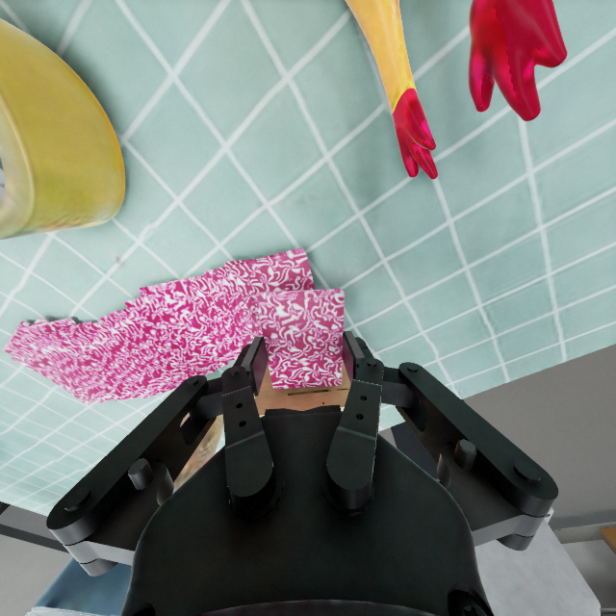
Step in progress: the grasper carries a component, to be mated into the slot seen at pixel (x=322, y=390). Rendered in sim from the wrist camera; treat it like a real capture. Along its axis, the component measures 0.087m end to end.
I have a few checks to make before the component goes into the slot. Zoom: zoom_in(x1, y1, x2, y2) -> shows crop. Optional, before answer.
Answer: zoom_in(230, 260, 390, 420)
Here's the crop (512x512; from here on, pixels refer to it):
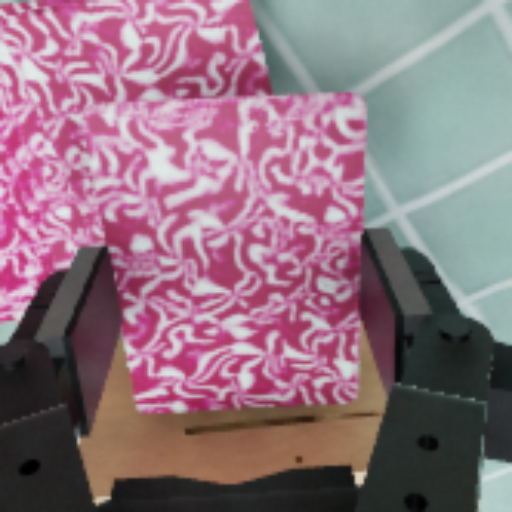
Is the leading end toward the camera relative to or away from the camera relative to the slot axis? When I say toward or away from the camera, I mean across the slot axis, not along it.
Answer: away
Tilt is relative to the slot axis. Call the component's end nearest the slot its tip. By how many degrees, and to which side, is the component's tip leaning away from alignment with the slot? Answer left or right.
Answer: 4 degrees, left
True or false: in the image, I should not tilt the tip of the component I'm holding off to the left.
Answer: True
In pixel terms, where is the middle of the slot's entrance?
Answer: [294, 419]
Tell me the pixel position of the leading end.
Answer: [247, 408]
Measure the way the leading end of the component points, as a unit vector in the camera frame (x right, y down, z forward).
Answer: [0.06, 0.88, 0.47]
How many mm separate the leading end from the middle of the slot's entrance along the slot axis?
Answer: 3.0 mm
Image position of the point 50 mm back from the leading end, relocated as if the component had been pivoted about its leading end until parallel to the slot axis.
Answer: [218, 253]
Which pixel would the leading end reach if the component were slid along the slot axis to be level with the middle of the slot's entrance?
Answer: [249, 416]
